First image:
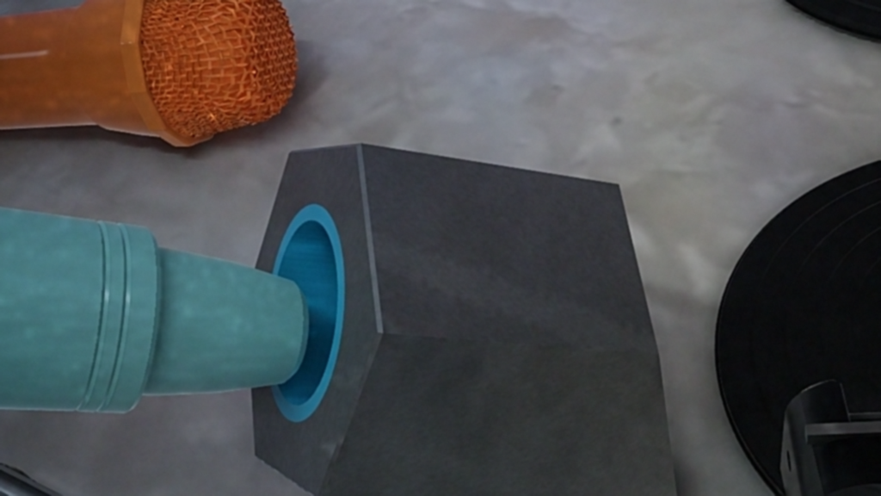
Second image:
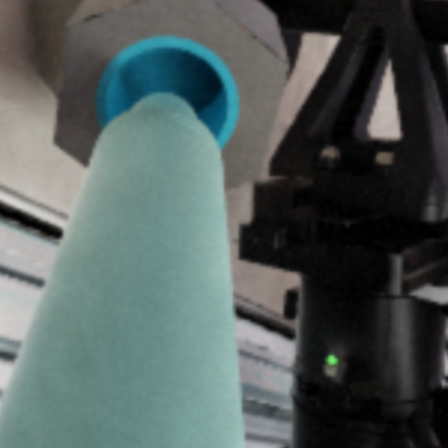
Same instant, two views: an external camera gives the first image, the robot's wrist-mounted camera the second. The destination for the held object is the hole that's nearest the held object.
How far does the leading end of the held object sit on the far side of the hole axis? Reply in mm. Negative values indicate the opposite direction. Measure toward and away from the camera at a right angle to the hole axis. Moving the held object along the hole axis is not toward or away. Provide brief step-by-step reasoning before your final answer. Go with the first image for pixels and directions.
The first image: leading end at (293, 332), hole at (301, 312)
The second image: leading end at (163, 122), hole at (166, 106)
Let g be the gap along the axis, d the offset away from the first image's camera, and s the offset downward in the first image
s ≈ 3.5 mm
In the first image it looks 1.2 mm out along the axis: 0.94 g + 0.35 d = 1.2
In the second image it looks -0.4 mm across the axis (right is positive): -0.89 d - 0.46 s = -0.4
Solving: g = 1.8 mm, d = -1.4 mm
Answer: -1.4
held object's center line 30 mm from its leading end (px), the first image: (111, 316)
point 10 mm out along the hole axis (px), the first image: (245, 307)
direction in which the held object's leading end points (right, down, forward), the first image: [0.89, 0.11, 0.45]
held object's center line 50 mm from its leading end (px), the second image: (149, 213)
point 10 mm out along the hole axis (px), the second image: (164, 120)
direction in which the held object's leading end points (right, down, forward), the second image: [0.08, -0.44, 0.89]
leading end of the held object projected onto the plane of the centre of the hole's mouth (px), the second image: (163, 119)
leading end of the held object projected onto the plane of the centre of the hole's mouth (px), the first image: (303, 333)
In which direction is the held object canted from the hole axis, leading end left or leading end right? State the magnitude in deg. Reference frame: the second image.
0°
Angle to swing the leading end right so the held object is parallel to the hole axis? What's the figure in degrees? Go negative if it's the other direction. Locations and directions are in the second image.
0
